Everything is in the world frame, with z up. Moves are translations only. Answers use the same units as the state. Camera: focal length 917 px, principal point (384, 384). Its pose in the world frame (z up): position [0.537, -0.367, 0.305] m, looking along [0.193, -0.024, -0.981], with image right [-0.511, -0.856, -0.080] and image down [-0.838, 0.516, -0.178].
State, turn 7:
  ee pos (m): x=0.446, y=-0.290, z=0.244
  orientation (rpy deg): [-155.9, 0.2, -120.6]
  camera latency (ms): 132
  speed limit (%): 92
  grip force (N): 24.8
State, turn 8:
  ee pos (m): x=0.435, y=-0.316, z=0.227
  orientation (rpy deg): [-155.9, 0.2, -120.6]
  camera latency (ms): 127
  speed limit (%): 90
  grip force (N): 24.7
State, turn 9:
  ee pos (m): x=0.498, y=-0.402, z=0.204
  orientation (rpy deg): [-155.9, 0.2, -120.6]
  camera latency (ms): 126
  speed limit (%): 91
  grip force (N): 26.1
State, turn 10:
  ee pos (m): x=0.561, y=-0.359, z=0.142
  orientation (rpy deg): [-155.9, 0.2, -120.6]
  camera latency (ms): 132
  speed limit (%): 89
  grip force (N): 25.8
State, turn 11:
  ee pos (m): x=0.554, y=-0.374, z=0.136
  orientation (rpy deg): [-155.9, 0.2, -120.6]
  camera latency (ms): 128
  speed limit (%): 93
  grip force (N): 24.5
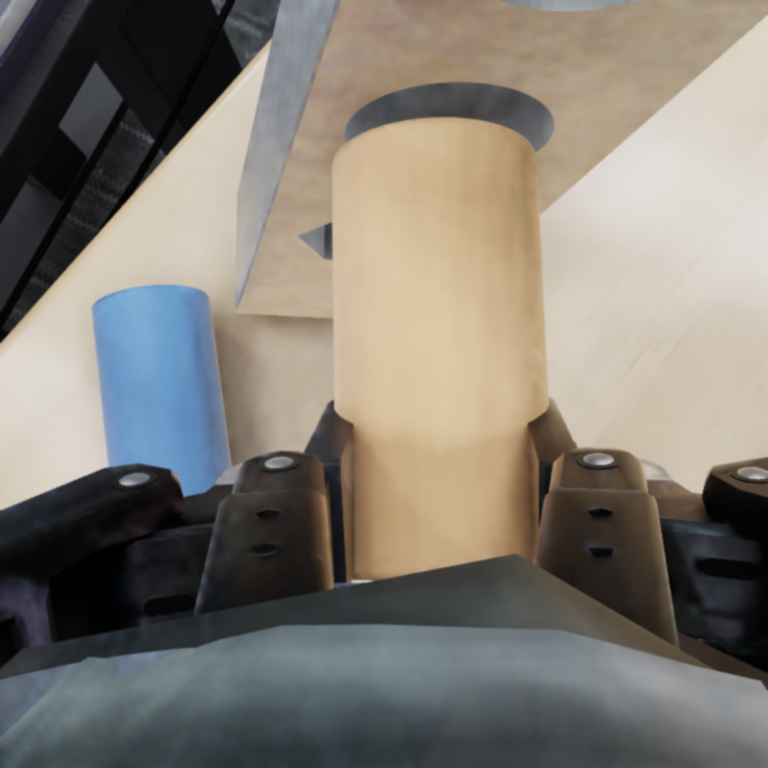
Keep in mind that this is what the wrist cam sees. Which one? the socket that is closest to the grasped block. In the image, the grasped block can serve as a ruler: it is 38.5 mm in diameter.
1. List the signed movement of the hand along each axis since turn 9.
x=0.056, y=0.028, z=-0.068
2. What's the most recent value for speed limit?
93%
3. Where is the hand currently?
x=0.554, y=-0.374, z=0.136
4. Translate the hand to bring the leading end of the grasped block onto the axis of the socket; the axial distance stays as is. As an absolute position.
x=0.553, y=-0.377, z=0.136
